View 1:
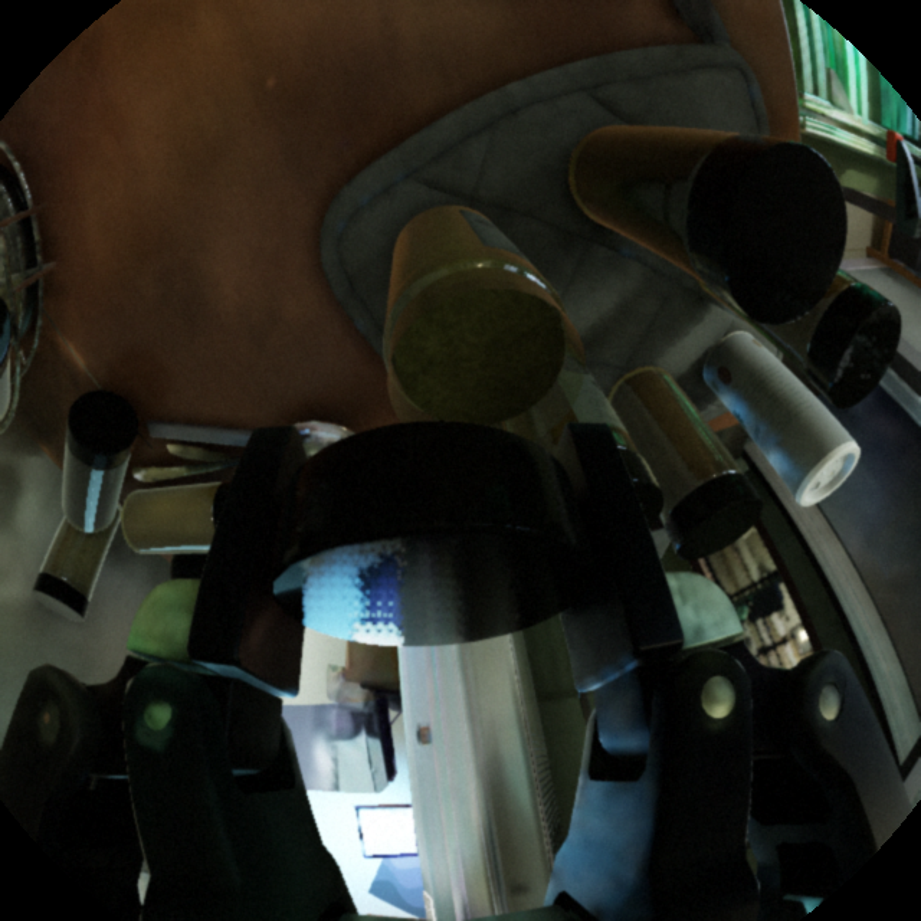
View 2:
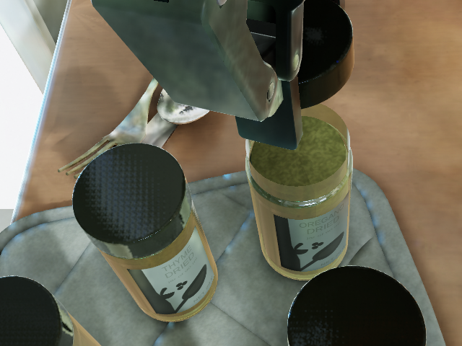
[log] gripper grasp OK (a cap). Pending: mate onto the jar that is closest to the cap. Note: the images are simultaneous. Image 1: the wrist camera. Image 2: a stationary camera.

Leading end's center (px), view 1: [429, 524]
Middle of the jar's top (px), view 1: [482, 360]
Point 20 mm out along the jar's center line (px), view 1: [500, 419]
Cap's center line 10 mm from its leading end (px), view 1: [433, 585]
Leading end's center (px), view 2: [291, 62]
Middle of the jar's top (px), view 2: [298, 153]
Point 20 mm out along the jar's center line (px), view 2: [296, 124]
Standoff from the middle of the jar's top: 37.4 mm
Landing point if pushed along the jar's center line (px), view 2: [296, 124]
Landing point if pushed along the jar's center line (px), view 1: [420, 383]
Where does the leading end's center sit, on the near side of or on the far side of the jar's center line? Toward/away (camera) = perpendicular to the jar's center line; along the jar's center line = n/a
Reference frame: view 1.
Far side
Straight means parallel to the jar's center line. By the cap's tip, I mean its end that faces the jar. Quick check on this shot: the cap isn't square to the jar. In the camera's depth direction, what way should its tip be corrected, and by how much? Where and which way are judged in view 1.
Away from the camera, 4°
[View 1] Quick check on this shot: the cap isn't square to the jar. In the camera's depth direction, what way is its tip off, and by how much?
Toward the camera, 4°
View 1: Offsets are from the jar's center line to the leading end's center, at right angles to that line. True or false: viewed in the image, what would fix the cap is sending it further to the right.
True
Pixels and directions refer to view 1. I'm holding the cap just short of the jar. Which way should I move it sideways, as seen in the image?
Right.
